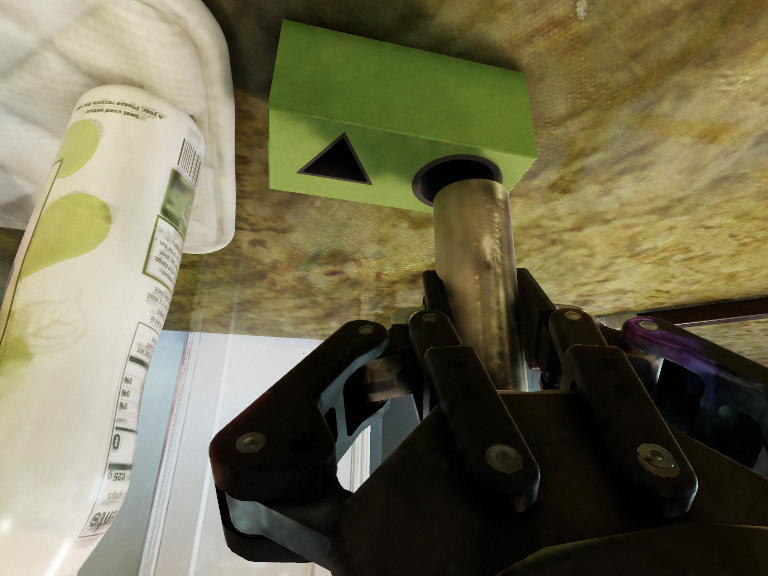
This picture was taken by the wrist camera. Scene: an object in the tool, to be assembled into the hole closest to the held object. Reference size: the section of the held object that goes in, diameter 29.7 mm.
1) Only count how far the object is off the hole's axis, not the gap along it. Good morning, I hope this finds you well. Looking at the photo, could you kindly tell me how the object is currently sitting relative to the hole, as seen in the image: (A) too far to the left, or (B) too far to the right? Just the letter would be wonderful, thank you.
B
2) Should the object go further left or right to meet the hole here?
left
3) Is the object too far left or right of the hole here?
right
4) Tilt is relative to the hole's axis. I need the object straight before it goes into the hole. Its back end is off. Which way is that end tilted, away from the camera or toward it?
Away from the camera.
